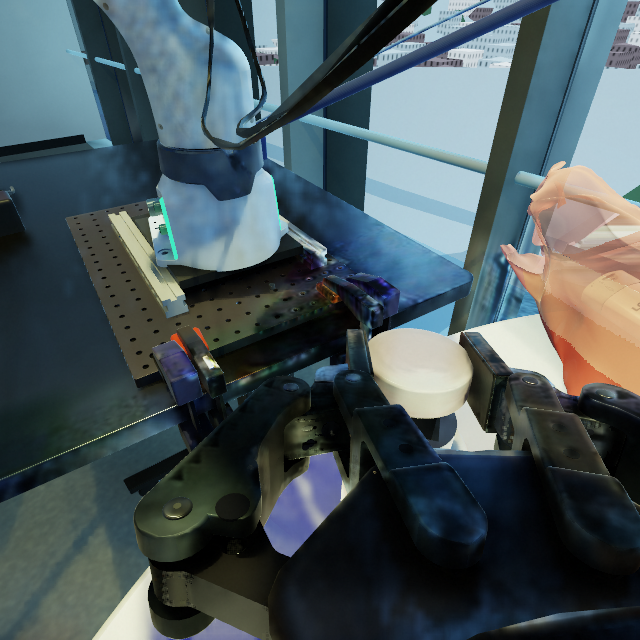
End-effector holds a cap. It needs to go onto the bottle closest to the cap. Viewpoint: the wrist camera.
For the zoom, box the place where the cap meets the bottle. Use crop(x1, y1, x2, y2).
crop(340, 310, 540, 510)
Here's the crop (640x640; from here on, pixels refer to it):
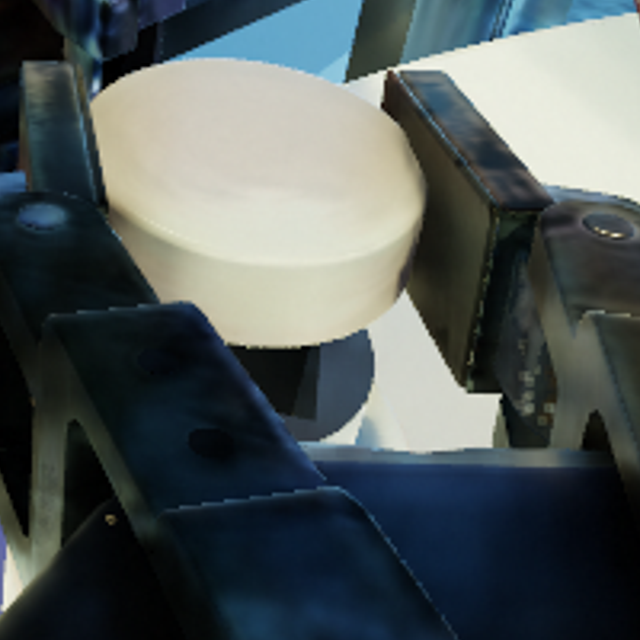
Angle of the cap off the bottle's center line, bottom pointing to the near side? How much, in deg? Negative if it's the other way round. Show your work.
If it were straight, the cap would be seen about 46° from end-on
It's seen about 52° from end-on
Its back end leans 52 - 46 = 6° to the far side, so its bottom points to the near side
Answer: 6
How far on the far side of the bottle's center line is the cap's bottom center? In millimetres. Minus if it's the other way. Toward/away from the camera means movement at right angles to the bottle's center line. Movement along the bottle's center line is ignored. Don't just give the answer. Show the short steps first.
Bottom at x=235, y=230, bottle at x=238, y=338
Gap along the axis ≈ 22.7 mm
Pushed straight on, it lands at x=210, y=354
Its miss has a component of 22.4 px to the near side
Scale that way ≈ 5.9 px/mm
Offset = 22.4 / 5.9 = 3.8 mm
Answer: -3.8
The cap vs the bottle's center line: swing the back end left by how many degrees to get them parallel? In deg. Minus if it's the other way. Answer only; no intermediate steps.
-1
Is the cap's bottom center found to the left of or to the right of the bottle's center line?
left
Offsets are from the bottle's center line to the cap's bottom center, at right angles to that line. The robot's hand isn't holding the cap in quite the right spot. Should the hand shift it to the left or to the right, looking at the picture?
It should shift it to the right.
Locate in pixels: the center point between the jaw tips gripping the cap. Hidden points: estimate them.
x=222, y=136
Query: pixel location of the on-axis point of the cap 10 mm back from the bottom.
x=247, y=162
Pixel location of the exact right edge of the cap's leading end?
x=410, y=268
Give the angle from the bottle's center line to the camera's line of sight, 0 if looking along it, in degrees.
41
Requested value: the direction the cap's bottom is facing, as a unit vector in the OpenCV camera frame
[-0.02, 0.86, 0.51]
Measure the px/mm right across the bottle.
7.9
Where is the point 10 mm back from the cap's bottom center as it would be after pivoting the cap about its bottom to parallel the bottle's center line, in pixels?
x=247, y=169
